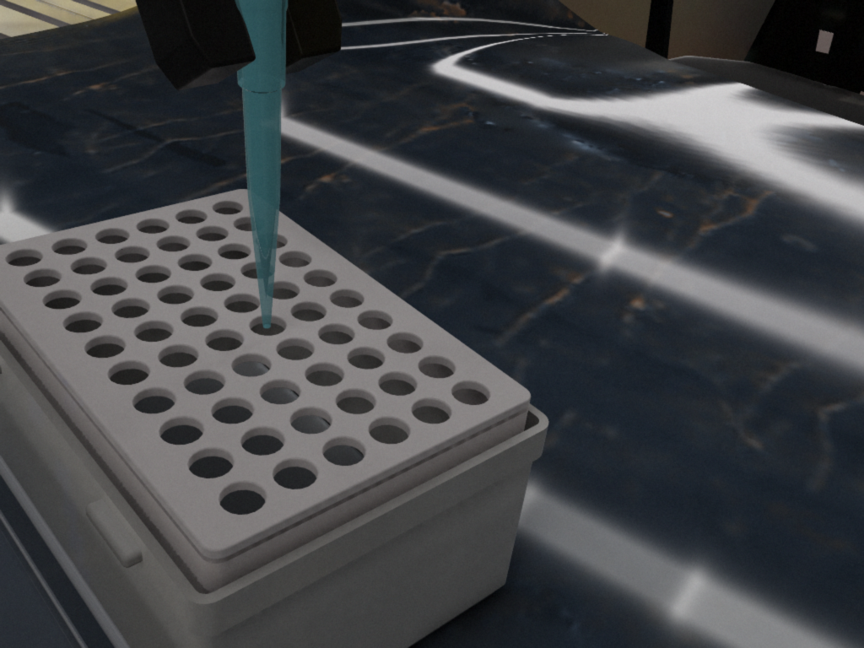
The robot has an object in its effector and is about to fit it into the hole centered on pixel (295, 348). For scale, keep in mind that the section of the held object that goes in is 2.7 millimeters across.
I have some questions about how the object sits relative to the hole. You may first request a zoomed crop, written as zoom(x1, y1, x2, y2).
zoom(160, 180, 370, 390)
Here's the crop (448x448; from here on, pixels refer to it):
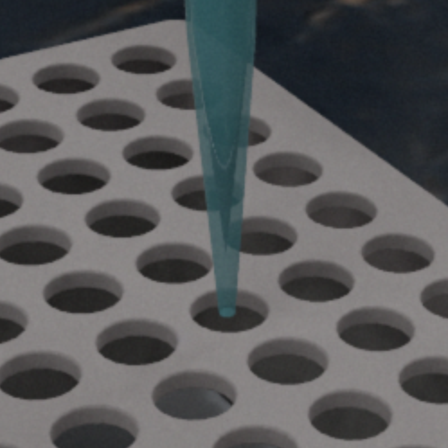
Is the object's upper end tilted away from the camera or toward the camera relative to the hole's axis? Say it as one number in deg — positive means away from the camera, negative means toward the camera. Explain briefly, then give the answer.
If it were straight, the object would be seen about 56° from end-on
It's seen about 54° from end-on
Its upper end leans 56 - 54 = 2° toward the camera, so its bottom points away from the camera
So: -2
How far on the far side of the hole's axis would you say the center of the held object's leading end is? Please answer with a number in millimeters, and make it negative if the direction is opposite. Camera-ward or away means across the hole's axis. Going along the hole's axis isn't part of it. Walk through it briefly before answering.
Bottom at (227, 312), hole at (287, 360)
Gap along the axis ≈ 2.5 mm
Pushed straight in, it lands at (226, 333)
Its miss has a component of 25.7 px away from the camera
Scale that way ≈ 5.76 px/mm
Offset = 25.7 / 5.76 = 4.5 mm
So: 4.5
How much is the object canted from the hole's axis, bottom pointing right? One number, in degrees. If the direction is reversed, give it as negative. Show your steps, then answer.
Bottom at (227, 312)
30 mm back along its center line: (222, 42)
If it were straight, that would be at (230, 36)
The difference has a component of 7.6 px left
At about 11.26 px/mm, that's 7.6 / 11.26 = 0.7 mm
Its upper end leans asin(0.7 / 30) = 1° that way, so its bottom points right
So: 1
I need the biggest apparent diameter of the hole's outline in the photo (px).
79
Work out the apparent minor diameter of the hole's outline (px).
45
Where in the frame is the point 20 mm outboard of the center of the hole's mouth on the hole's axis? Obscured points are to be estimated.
(293, 183)
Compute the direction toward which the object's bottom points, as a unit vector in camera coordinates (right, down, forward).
[-0.09, 0.81, 0.58]
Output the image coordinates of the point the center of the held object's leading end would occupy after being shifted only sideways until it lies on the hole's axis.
(288, 339)
